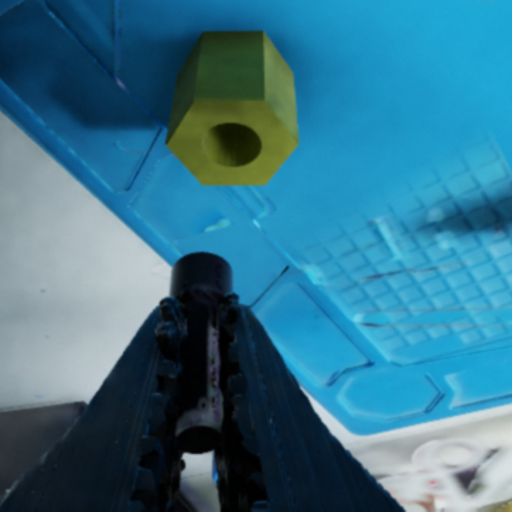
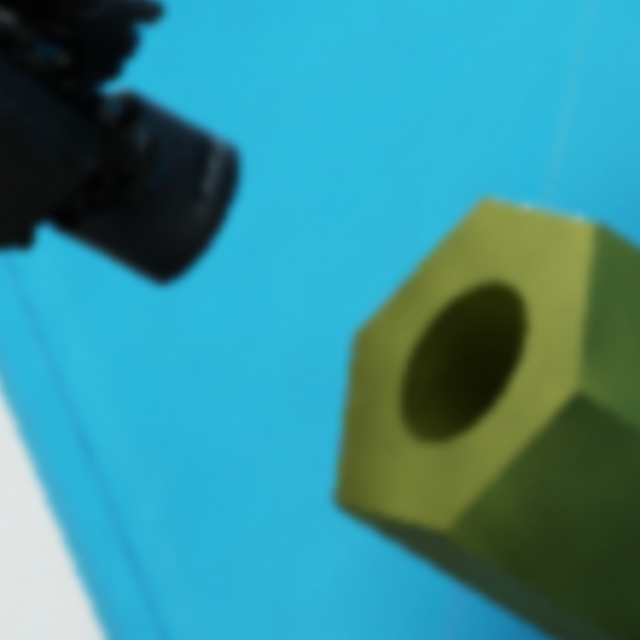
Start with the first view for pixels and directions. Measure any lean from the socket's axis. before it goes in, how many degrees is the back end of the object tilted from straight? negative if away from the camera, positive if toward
+10°

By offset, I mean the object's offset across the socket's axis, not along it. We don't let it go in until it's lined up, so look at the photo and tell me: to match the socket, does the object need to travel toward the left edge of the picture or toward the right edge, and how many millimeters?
Toward the right edge, 4 mm

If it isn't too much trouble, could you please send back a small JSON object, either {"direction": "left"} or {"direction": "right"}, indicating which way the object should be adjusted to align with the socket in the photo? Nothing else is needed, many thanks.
{"direction": "right"}

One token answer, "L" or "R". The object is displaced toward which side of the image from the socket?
L

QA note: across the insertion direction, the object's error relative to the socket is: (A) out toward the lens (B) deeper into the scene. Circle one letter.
B

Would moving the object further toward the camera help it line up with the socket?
Yes

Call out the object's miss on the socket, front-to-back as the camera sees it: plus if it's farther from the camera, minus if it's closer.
+4 mm

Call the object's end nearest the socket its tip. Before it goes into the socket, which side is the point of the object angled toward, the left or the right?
It's angled toward the left.

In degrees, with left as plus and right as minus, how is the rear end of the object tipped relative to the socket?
-3°
